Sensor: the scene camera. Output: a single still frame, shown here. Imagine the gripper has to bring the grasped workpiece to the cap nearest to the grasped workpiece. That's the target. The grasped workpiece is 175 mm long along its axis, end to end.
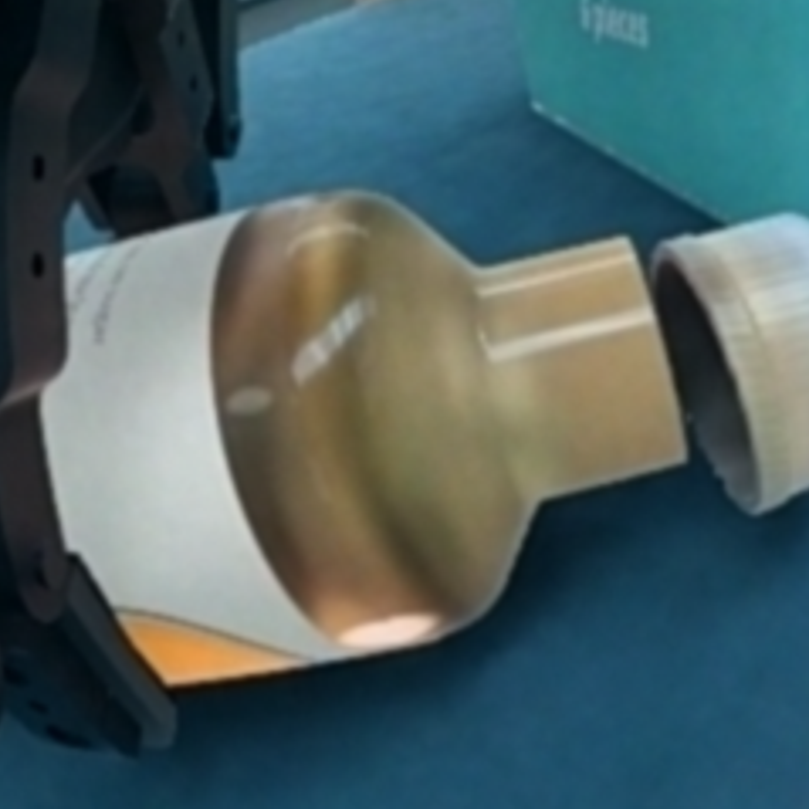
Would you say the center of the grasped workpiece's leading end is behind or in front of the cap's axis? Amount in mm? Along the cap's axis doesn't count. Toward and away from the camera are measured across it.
Can't tell exactly from this view: somewhere between 1 mm in front and 10 mm behind. I'd look again from closer, or from another side.
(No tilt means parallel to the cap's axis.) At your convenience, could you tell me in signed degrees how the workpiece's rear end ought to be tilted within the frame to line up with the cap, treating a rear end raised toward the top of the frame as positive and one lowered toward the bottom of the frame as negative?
-4°
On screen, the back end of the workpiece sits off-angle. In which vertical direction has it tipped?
Up
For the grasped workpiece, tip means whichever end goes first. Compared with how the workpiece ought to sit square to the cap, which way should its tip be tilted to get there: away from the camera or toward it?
Away from the camera
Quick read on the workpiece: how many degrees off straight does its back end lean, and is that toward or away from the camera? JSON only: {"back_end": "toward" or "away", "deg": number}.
{"back_end": "away", "deg": 5}
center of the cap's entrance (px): (700, 381)
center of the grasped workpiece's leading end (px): (653, 349)
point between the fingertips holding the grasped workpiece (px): (153, 539)
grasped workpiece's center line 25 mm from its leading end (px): (489, 389)
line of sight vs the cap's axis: 78°
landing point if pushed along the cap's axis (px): (682, 340)
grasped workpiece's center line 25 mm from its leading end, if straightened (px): (490, 400)
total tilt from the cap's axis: 6°
